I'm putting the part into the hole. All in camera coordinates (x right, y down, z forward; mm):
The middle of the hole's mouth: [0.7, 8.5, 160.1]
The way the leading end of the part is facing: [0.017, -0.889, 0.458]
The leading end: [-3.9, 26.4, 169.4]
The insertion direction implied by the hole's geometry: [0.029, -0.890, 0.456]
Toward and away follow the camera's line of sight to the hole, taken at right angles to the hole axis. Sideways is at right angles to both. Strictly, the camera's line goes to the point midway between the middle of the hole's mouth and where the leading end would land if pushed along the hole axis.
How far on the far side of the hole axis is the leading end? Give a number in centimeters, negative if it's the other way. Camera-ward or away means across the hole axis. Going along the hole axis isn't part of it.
1.65
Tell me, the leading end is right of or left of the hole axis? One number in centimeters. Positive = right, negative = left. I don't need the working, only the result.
-0.38
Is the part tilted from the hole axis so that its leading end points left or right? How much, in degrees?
Left, 1 degree
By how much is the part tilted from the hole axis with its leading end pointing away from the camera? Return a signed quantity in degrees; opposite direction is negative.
0
